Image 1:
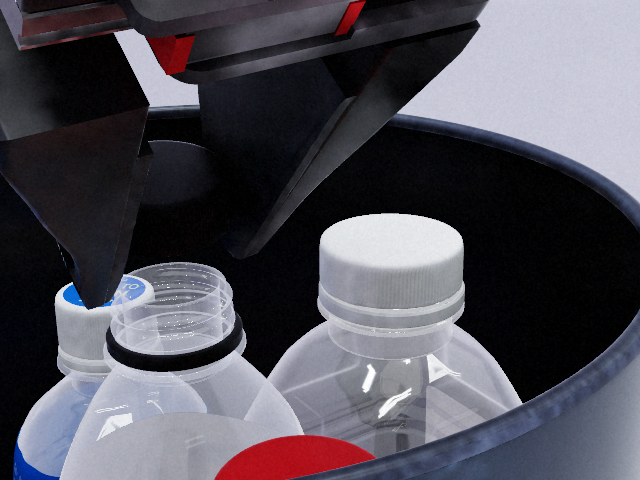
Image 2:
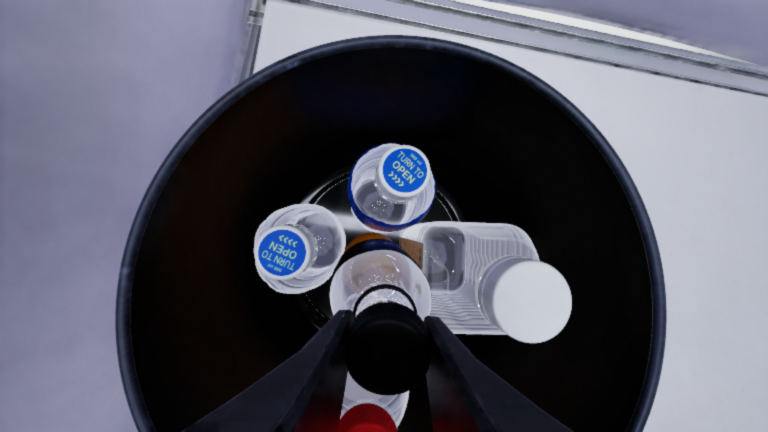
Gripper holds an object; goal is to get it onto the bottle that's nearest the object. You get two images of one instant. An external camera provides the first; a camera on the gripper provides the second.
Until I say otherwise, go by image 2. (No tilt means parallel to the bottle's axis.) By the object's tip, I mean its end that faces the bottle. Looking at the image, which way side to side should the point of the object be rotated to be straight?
Left
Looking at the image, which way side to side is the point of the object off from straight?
Right
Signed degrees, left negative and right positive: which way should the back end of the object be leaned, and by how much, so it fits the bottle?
+6°
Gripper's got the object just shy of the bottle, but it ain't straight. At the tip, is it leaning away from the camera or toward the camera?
Toward
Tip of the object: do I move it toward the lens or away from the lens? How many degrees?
Away from the lens, 11°
